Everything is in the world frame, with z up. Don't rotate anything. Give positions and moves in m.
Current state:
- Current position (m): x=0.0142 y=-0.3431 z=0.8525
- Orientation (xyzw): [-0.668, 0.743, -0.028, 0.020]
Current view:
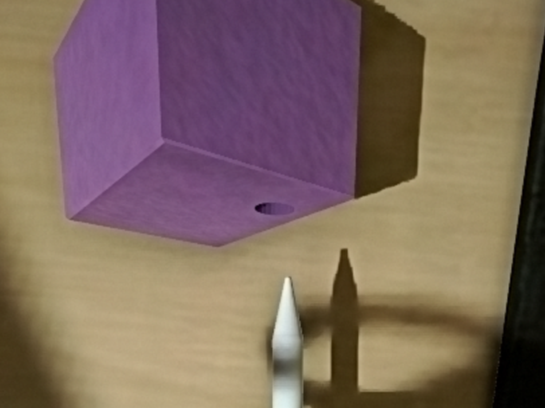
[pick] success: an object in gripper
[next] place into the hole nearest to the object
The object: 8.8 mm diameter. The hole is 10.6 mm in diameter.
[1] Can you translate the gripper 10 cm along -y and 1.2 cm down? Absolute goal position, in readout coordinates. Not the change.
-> x=0.0142 y=-0.4431 z=0.8405
